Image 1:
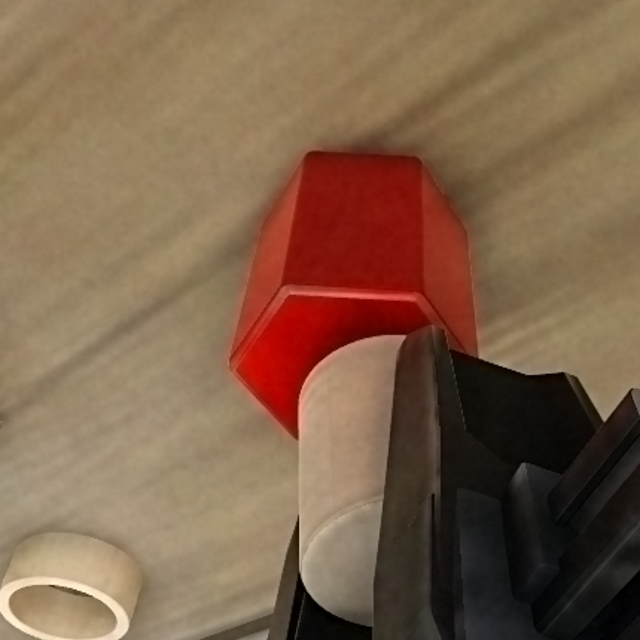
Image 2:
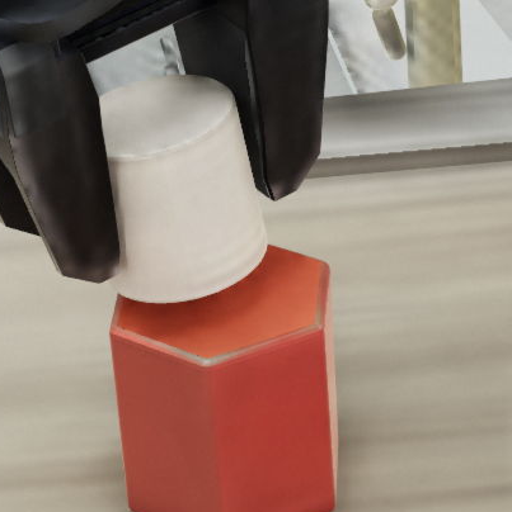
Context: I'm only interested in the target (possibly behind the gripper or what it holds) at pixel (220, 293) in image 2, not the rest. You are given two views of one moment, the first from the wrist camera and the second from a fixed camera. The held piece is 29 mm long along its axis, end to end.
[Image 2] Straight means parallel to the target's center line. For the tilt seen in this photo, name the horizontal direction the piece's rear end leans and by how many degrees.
Left, 8°
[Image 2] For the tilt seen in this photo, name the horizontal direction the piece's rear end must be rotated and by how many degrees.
Right, 8°
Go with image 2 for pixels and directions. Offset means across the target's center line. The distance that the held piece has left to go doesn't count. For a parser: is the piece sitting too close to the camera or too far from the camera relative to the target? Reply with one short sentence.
It is too far from the camera.
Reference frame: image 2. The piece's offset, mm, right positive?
-5 mm
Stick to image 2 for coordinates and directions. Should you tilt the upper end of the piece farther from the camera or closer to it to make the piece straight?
closer
